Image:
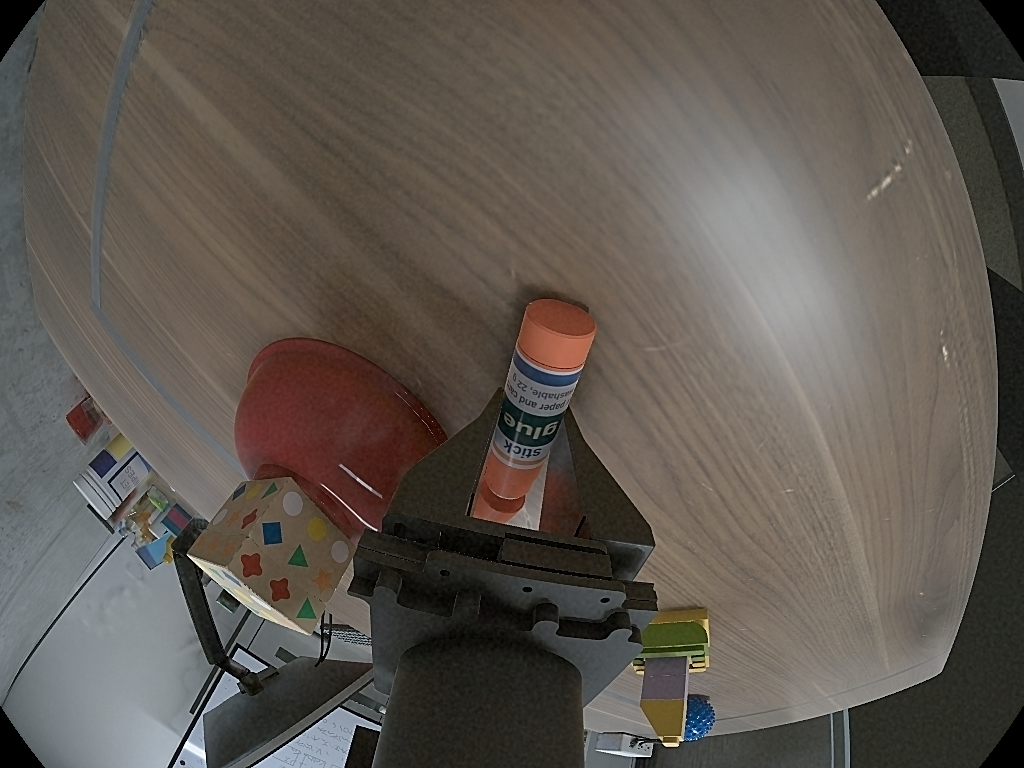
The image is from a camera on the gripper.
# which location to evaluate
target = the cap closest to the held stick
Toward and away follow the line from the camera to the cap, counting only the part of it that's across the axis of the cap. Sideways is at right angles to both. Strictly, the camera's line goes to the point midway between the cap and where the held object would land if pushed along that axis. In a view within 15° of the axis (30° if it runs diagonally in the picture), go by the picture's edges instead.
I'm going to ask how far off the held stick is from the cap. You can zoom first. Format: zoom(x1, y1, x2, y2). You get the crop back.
zoom(440, 300, 680, 540)
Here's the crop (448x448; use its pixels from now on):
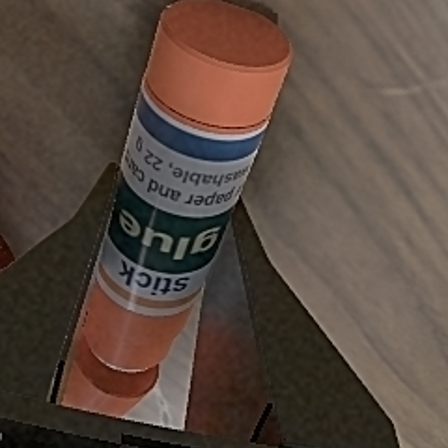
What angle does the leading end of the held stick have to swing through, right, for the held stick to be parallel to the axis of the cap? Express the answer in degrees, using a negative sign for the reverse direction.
-15
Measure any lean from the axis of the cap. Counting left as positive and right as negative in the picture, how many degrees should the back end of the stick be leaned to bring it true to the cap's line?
-15°
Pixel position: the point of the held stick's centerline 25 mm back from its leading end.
(146, 279)
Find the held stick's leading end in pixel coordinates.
(125, 341)
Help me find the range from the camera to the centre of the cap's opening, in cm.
20.9 cm
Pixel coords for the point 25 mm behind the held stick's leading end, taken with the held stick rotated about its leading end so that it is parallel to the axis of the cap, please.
(171, 291)
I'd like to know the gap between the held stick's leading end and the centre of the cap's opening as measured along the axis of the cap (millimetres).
5
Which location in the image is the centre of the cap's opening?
(117, 355)
